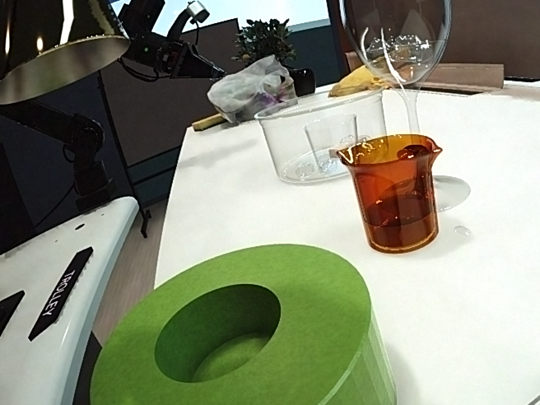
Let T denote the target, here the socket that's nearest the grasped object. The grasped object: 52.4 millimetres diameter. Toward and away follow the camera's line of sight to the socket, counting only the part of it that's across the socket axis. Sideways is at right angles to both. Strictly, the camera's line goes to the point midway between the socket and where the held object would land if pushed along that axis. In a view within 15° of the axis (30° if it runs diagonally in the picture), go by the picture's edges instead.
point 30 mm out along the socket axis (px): [179, 259]
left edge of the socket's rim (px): [156, 364]
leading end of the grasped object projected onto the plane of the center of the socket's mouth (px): [167, 332]
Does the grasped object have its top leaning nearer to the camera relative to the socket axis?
no
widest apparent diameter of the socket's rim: 138 px
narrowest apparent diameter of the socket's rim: 81 px
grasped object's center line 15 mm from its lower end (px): [52, 28]
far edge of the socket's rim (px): [194, 299]
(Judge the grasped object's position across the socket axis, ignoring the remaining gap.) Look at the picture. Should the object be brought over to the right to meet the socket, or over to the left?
right
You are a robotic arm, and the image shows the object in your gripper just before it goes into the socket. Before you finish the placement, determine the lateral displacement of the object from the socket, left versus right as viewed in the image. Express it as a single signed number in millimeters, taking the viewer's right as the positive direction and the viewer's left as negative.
-17.4 mm
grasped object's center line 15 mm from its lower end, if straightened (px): [51, 28]
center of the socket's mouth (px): [214, 327]
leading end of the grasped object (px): [59, 71]
